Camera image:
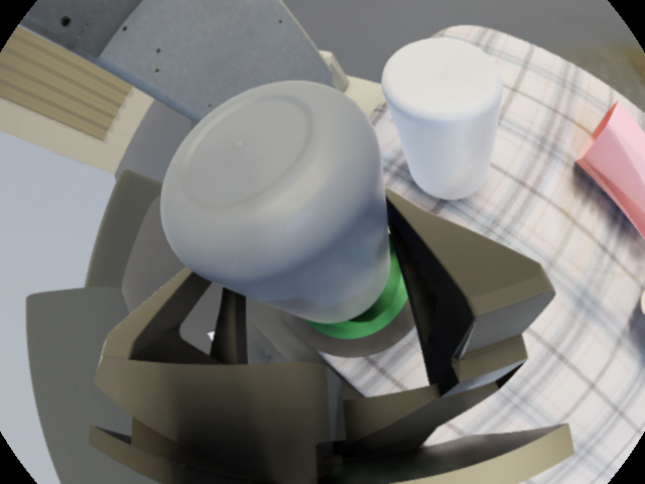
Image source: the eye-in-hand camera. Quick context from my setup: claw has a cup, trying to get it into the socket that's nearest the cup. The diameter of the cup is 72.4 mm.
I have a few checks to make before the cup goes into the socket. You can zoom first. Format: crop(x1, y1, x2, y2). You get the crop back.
crop(40, 80, 400, 440)
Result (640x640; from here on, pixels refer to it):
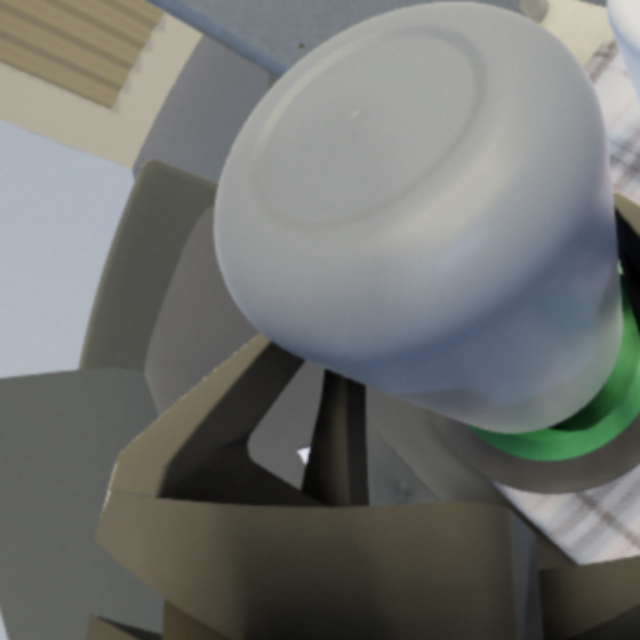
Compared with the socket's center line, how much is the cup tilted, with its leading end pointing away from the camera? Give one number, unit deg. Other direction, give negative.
9
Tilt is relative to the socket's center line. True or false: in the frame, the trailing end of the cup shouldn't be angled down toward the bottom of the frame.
False
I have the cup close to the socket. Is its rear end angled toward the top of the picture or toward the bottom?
Top
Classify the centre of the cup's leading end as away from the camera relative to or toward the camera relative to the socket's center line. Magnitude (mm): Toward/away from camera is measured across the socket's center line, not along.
Away, 3.3 mm
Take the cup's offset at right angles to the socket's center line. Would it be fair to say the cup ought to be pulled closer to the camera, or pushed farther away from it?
pulled
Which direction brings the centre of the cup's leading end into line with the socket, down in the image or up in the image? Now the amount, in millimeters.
Down, 2.0 mm
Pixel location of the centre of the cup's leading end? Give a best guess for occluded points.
[514, 325]
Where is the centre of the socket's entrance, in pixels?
[540, 337]
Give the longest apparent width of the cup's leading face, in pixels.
212 px
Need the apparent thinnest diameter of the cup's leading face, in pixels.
196 px
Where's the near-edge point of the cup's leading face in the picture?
[618, 354]
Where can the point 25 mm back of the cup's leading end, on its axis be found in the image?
[495, 299]
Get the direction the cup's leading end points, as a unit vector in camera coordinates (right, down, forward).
[0.25, 0.37, 0.90]
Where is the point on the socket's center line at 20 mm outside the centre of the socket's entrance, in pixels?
[517, 332]
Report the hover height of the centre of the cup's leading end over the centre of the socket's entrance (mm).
16.9 mm
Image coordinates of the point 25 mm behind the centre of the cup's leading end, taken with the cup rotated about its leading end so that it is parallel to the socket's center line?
[477, 315]
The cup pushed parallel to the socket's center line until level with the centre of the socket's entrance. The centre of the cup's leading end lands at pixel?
[533, 330]
